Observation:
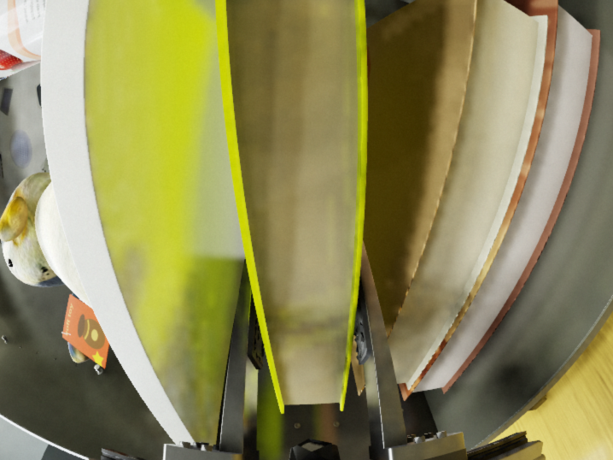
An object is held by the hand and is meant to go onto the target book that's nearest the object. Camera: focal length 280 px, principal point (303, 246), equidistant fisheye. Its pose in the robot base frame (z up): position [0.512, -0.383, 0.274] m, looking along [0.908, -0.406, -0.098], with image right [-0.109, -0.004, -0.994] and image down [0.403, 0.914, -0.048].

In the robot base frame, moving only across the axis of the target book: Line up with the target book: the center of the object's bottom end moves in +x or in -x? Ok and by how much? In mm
+x, 10 mm
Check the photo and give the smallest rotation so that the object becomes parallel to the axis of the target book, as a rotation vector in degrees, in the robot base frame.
[2, -8, 0]
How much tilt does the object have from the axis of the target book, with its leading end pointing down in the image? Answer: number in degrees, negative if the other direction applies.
-7
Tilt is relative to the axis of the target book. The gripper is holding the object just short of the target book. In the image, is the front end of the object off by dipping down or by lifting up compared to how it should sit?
up
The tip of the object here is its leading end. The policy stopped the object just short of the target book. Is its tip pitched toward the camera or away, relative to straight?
Its tip is pitched toward the camera.
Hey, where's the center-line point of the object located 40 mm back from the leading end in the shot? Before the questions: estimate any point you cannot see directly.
(270, 184)
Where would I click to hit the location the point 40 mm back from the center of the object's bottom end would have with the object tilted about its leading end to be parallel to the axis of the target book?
(269, 177)
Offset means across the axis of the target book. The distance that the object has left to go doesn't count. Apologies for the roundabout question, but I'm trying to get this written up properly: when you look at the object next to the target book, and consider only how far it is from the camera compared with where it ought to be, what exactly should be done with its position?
Move it farther from the camera
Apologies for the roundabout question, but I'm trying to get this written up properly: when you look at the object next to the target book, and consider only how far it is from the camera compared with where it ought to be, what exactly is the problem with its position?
It's too close to the camera
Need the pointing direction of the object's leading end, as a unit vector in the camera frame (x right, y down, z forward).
[1.00, -0.05, -0.01]
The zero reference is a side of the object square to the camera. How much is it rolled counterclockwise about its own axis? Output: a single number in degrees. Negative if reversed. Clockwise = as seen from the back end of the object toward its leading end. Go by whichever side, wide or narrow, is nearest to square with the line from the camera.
-18
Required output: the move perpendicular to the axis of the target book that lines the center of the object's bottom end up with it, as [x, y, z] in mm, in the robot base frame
[10.1, -6.7, 0.0]
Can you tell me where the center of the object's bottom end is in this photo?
(334, 181)
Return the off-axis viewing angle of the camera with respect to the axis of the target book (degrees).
72 degrees
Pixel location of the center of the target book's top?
(368, 186)
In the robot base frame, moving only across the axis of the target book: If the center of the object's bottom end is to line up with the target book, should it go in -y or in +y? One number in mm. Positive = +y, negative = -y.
-7
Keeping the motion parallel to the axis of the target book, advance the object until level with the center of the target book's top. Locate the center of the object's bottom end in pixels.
(374, 185)
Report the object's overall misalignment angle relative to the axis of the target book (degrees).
8 degrees
